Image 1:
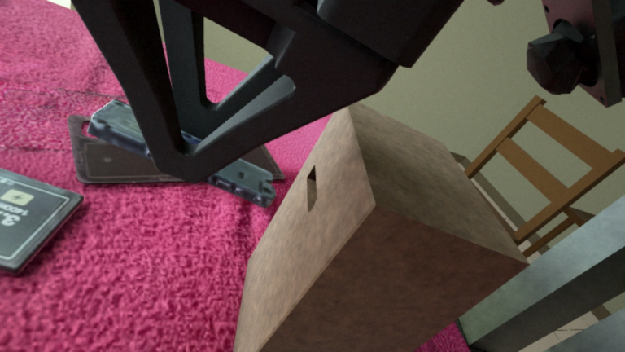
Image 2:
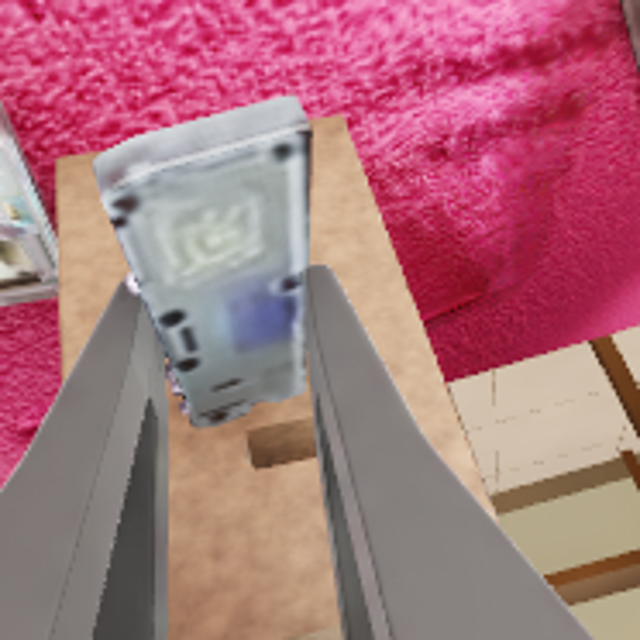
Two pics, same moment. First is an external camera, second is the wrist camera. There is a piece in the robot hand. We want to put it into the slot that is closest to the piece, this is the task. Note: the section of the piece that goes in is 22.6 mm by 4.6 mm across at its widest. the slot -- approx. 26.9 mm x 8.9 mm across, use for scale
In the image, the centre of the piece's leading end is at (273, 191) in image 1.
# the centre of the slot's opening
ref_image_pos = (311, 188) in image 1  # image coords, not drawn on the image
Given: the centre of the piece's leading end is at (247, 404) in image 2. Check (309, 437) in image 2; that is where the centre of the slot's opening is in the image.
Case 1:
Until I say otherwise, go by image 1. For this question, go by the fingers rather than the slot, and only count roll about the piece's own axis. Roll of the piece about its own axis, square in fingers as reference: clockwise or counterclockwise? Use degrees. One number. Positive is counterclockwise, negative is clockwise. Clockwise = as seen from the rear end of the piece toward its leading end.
15
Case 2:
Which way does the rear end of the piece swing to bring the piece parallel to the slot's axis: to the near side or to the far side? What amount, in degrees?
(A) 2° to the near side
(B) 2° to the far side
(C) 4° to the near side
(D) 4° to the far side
D
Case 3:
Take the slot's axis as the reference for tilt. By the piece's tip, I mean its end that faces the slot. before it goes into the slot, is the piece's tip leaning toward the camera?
no
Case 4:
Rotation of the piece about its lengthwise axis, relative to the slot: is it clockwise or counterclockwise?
counterclockwise
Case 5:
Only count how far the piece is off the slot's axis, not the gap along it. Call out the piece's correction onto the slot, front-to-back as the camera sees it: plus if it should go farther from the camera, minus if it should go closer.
+8.6 mm
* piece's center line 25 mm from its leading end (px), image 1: (215, 165)
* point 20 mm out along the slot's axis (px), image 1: (269, 172)
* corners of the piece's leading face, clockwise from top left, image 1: (276, 176), (276, 199), (270, 208), (270, 184)
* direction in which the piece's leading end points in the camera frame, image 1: [0.84, 0.41, 0.35]
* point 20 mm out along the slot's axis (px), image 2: (308, 386)
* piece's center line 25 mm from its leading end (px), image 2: (234, 337)
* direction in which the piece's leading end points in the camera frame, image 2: [0.00, 0.49, 0.87]
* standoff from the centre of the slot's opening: 17.2 mm
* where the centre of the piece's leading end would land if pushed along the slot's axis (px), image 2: (254, 446)
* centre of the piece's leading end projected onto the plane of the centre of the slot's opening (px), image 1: (311, 205)
